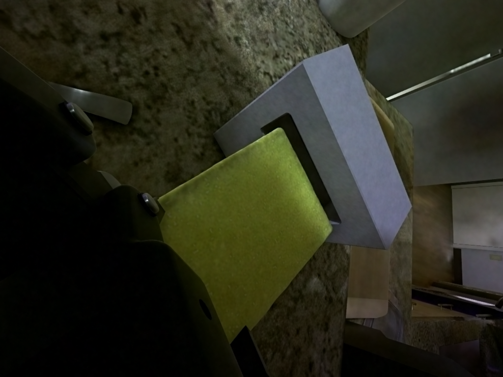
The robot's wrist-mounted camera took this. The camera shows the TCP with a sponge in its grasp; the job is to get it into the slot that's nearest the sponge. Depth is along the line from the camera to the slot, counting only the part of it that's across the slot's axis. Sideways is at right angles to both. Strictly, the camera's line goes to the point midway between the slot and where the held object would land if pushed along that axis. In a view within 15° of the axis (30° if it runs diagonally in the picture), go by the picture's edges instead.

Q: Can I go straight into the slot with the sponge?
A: Not yet. Shift the sponge 2.2 mm up in the image. Then push it straight in.
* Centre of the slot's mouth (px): [300, 175]
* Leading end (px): [297, 182]
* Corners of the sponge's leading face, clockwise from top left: [260, 138], [283, 125], [336, 228], [308, 226]
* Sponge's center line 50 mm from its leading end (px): [238, 233]
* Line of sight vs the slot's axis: 47.0°
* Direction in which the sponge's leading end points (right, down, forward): [0.69, -0.52, 0.51]
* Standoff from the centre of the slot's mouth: 5.7 mm
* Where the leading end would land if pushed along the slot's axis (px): [302, 177]
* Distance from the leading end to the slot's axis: 2.2 mm
